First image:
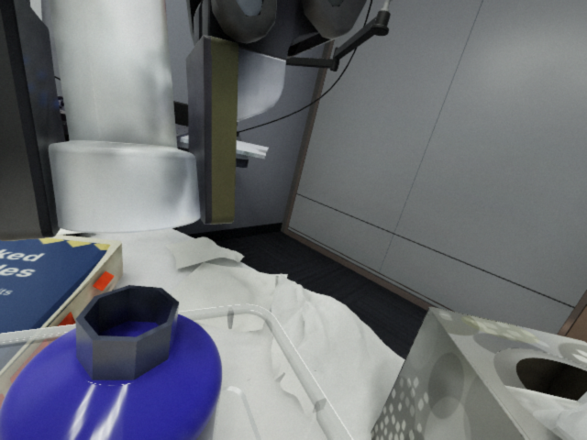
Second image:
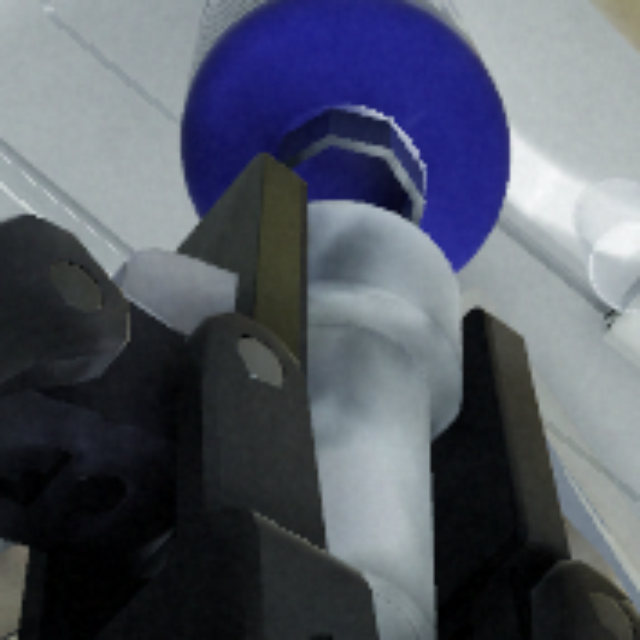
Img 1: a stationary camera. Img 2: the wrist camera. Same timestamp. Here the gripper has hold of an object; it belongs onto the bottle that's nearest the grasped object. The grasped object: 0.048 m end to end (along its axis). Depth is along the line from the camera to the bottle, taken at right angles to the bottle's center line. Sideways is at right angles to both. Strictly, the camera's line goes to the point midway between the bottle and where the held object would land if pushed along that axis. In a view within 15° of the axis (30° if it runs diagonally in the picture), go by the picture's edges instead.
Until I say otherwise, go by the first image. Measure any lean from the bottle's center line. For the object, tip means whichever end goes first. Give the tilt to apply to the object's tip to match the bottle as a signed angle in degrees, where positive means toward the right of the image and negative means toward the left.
-6.3°

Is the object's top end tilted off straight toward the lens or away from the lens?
Away from the lens, 10.3 degrees.

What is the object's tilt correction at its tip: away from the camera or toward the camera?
The tip needs 10.3° away from the camera.

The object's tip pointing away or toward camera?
toward
